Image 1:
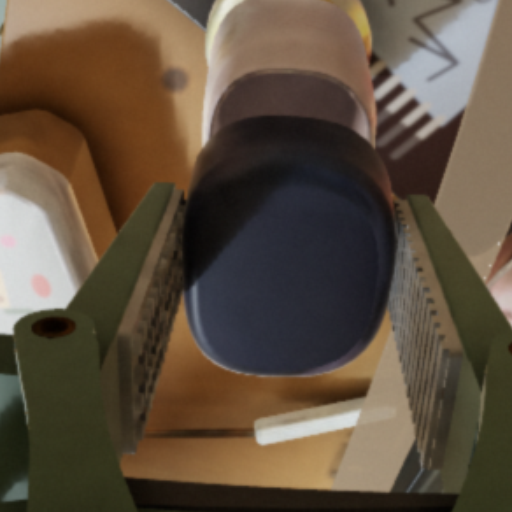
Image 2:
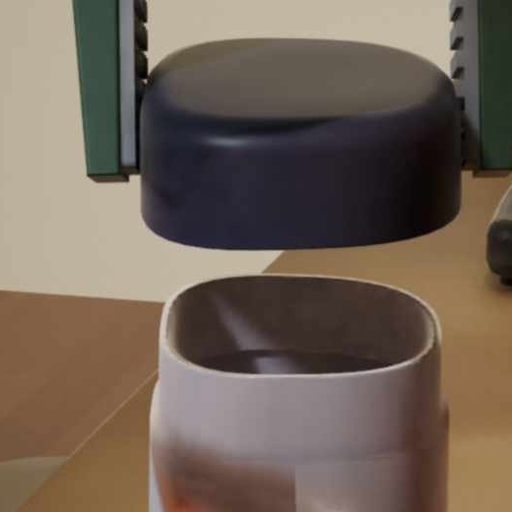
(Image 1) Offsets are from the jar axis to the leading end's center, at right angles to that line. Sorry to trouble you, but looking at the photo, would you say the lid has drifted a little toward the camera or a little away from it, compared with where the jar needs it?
away
